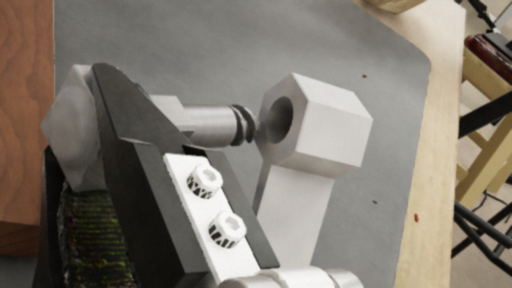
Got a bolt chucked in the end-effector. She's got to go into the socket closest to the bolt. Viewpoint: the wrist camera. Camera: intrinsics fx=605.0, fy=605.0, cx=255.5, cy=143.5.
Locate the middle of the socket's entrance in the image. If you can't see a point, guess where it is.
[278, 120]

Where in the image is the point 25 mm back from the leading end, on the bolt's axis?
[195, 126]

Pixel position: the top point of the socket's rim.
[285, 96]

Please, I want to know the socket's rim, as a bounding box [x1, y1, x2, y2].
[265, 96, 293, 144]

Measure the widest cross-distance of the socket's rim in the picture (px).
49

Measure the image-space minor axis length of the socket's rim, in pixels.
26

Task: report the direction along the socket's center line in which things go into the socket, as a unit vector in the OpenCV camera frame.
[0.84, 0.20, 0.50]

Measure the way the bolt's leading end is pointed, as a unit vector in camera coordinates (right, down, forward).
[0.65, -0.04, 0.76]

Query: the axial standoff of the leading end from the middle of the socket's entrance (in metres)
0.0022

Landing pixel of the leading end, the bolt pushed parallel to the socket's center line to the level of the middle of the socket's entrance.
[263, 126]

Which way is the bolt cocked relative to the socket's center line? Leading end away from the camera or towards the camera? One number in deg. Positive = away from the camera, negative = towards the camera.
21

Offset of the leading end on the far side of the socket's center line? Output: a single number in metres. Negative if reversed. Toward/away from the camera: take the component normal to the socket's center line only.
0.0073

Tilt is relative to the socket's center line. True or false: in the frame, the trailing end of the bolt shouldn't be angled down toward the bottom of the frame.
True
